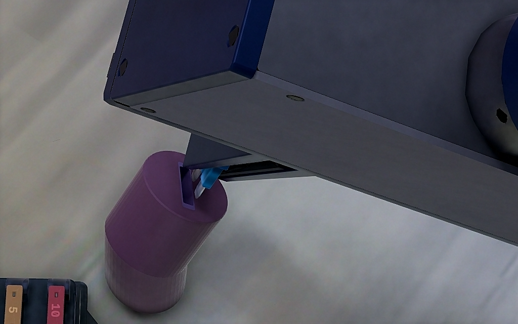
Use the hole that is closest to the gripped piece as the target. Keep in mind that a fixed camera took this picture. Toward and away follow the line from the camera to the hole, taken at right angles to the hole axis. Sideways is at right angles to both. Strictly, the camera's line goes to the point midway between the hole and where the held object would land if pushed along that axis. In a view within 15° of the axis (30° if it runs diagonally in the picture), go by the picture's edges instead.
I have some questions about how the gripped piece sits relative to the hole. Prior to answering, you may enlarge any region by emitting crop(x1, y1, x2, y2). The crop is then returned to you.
crop(160, 130, 260, 230)
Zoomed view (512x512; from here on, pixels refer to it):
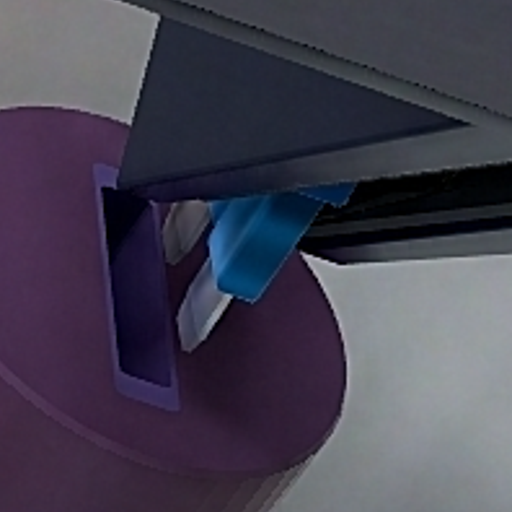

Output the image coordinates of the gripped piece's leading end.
(175, 291)

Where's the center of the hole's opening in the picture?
(136, 285)

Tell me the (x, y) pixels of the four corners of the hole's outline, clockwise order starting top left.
(100, 183), (152, 201), (172, 389), (119, 372)

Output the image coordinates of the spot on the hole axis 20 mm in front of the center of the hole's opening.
(276, 88)

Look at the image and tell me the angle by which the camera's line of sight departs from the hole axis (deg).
54

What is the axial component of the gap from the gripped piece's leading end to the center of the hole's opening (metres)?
0.0044

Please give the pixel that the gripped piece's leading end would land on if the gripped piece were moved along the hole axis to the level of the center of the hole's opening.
(145, 333)

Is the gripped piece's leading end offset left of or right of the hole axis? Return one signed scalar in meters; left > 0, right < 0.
-0.0024

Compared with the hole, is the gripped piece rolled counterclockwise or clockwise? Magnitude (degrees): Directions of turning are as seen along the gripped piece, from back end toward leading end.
1 degree clockwise

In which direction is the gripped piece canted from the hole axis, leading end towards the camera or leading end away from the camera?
Towards

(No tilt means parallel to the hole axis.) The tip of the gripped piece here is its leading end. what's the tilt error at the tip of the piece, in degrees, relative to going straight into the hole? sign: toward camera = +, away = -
+5°

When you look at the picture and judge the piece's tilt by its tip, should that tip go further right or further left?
The tip should go further left.

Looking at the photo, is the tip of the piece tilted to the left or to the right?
To the right.

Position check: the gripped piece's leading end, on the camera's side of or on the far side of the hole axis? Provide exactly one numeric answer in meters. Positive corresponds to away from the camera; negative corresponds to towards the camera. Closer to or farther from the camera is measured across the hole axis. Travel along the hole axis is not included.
-0.0039

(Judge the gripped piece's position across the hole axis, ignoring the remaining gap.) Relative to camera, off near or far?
Near

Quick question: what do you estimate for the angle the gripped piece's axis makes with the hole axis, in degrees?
5
